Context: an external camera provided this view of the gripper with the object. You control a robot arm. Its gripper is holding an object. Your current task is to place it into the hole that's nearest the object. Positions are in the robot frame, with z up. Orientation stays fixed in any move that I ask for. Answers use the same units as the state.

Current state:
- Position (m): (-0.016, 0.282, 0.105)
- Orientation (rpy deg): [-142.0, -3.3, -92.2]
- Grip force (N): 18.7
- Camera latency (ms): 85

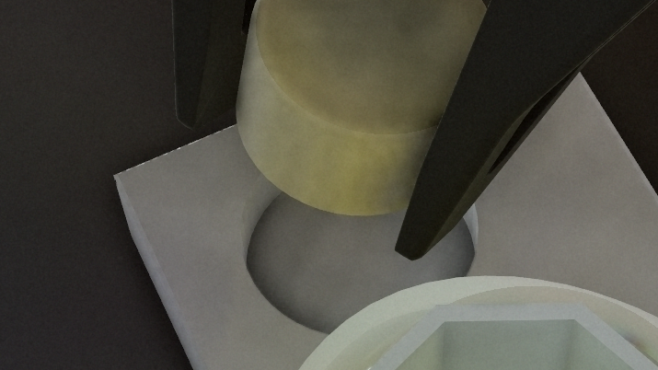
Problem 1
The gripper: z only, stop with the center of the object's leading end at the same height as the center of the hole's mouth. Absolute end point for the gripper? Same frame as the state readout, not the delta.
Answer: (-0.016, 0.282, 0.069)

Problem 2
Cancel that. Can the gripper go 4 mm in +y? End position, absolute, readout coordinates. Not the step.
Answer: (-0.016, 0.286, 0.105)

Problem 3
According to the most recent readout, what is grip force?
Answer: 18.7 N
